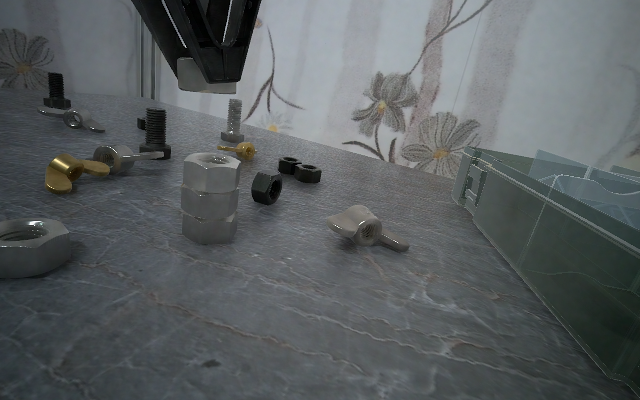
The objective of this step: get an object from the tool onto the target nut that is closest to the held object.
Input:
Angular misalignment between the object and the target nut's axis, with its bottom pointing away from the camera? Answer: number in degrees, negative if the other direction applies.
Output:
-2
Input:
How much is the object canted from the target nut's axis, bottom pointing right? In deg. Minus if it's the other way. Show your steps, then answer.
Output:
Bottom at (208,92)
10 mm back along its center line: (208,68)
If it were straight, that would be at (210,68)
The difference has a component of 2.1 px left
At about 2.46 px/mm, that's 2.1 / 2.46 = 0.9 mm
Its top leans asin(0.9 / 10) = 5° that way, so its bottom points right
So: 5
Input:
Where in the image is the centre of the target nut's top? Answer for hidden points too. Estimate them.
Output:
(214,158)
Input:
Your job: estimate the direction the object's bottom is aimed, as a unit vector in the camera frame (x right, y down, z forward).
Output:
[-0.08, 0.95, 0.31]
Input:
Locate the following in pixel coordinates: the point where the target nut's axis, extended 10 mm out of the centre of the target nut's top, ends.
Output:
(215,137)
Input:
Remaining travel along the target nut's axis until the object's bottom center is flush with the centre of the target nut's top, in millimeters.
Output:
29.3 mm
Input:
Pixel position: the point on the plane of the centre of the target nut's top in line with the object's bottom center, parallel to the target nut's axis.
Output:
(204,156)
